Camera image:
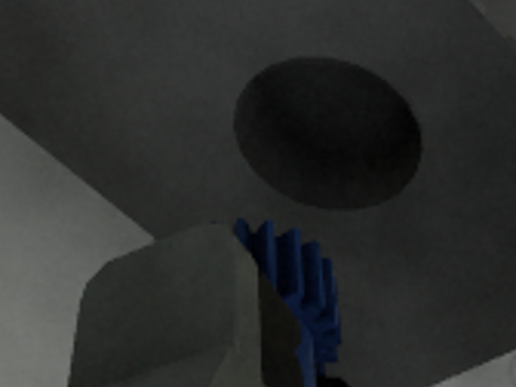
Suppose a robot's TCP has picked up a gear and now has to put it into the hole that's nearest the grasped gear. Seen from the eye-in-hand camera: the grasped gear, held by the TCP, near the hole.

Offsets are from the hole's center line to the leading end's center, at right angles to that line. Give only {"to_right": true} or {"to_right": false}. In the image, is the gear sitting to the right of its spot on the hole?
{"to_right": false}

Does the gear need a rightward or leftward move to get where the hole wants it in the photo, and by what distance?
Rightward, 3.6 mm

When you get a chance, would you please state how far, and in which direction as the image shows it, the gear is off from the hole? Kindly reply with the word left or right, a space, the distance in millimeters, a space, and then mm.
left 3.6 mm

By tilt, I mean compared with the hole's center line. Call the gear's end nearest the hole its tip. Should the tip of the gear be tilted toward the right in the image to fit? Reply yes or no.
yes

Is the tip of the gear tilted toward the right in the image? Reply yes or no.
no

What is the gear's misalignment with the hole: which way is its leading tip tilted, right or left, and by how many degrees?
Left, 15 degrees

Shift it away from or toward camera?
Toward
